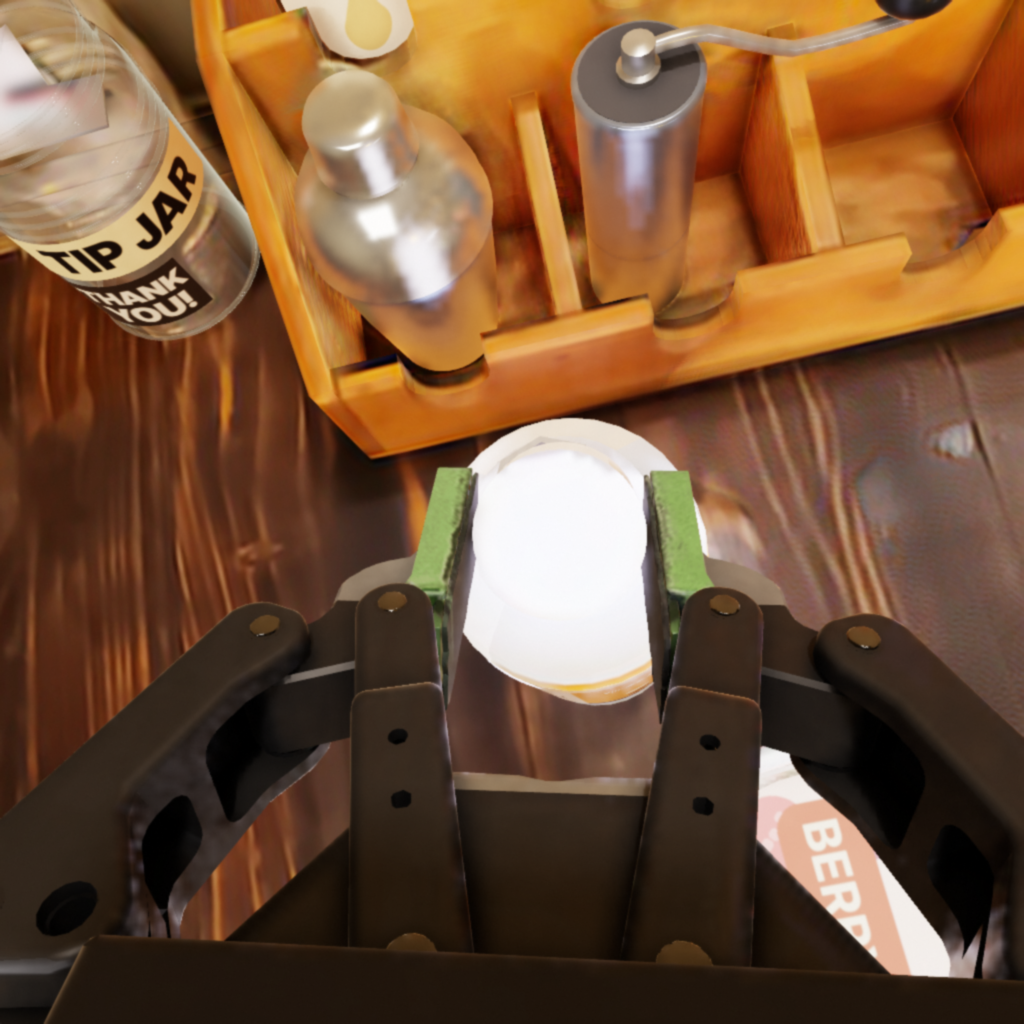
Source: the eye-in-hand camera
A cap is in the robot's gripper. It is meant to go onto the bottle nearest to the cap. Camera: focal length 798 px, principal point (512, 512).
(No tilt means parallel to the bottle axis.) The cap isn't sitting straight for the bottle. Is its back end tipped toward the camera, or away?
Toward

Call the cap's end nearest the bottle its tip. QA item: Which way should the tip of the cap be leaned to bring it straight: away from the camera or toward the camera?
The tip should be leaned 24° toward the camera.

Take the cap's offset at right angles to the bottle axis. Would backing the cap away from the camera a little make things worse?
No

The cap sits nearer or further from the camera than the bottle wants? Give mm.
Nearer, 8.8 mm.
